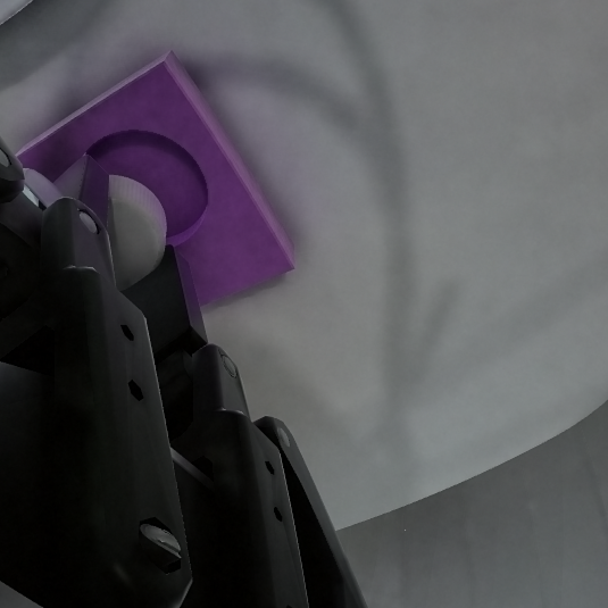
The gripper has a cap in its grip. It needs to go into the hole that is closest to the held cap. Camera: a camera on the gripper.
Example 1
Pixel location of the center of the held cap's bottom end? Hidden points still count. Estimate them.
(108, 225)

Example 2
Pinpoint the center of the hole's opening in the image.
(139, 193)

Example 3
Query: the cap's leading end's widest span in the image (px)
114 px

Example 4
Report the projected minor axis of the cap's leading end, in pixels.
98 px

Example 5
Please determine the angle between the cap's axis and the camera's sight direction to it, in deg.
31°

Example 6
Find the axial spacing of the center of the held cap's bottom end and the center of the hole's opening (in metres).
0.005 m

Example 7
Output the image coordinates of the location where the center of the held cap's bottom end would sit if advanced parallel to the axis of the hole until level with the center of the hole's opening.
(113, 216)

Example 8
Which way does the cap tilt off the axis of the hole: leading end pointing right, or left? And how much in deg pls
Left, 11°

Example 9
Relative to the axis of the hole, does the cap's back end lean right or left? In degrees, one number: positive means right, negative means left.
11

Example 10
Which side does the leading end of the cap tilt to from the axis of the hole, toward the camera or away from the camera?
Away

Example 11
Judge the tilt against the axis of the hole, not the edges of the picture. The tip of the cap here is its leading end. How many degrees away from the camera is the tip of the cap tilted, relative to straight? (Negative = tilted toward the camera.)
5°

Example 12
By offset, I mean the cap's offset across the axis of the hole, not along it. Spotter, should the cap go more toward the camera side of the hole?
Yes
